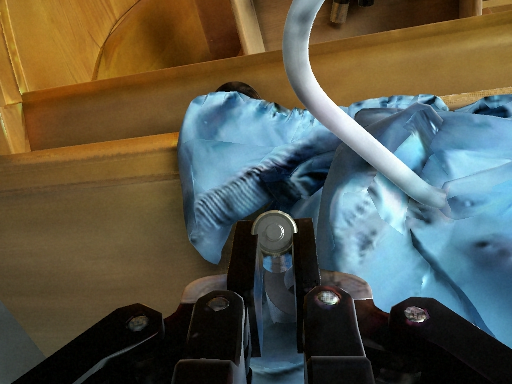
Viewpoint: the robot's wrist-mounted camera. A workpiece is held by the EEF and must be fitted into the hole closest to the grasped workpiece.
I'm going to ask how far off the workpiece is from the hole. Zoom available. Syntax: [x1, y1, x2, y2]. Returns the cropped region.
[200, 150, 380, 330]
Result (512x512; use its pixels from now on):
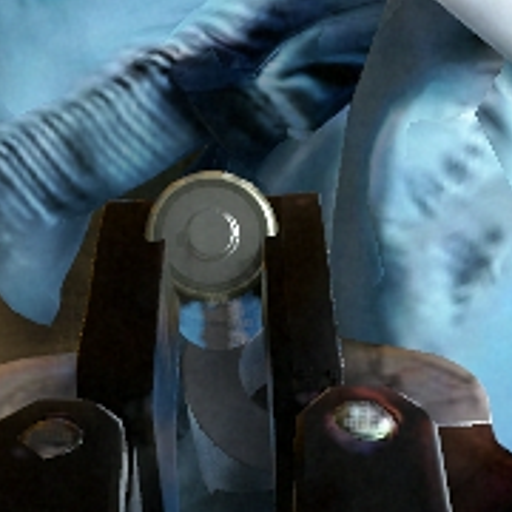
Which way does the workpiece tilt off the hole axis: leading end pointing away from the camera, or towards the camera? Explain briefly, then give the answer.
If it were straight, the workpiece would be seen about 21° from end-on
It's seen about 8° from end-on
Its tail end leans 21 - 8 = 13° towards the camera, so its leading end points away from the camera
Final answer: away
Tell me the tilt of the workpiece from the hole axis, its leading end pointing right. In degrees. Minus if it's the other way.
-1
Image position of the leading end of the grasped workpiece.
[218, 299]
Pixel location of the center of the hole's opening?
[290, 367]
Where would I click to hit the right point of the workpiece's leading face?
[269, 297]
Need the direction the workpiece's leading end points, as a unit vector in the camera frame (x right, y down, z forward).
[0.06, 0.26, 0.96]
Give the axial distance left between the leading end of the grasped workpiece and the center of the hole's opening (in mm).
33.0 mm
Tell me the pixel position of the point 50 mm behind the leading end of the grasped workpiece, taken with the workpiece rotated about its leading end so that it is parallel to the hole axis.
[200, 125]
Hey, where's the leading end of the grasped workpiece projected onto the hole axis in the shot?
[291, 289]
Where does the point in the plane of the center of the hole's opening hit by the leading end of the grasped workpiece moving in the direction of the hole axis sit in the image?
[226, 376]
